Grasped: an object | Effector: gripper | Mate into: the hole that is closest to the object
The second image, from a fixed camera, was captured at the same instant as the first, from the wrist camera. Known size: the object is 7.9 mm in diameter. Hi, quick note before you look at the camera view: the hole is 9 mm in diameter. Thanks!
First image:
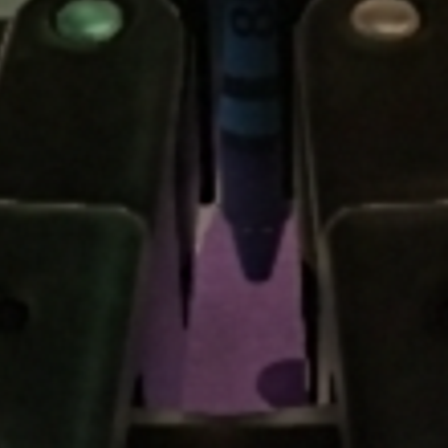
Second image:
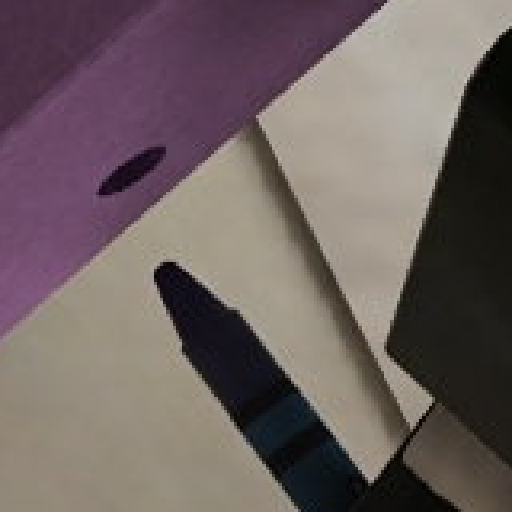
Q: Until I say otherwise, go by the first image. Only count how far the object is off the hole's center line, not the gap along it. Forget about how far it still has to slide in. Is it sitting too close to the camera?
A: No

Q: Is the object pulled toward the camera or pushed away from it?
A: pushed

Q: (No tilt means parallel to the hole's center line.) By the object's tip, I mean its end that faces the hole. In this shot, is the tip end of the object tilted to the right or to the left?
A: It's tilted to the right.

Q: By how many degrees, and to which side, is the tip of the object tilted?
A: 5.1° to the right

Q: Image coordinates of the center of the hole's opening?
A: (299, 386)

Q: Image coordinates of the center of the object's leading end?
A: (257, 280)

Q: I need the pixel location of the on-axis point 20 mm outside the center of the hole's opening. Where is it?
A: (317, 235)

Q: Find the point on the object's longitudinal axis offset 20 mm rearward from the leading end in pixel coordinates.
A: (255, 119)

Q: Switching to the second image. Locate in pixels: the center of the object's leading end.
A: (159, 264)

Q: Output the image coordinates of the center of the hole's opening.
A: (132, 171)

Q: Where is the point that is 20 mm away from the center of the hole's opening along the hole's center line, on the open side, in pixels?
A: (235, 319)

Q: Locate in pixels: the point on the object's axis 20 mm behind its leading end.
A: (268, 409)

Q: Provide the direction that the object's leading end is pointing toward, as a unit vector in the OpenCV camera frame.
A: [-0.60, -0.78, 0.17]

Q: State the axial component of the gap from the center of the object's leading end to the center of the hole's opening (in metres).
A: 0.008

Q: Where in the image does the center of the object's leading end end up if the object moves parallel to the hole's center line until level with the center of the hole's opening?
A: (118, 205)

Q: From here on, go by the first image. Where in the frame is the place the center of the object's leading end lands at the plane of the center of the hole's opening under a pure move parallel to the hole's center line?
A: (252, 339)
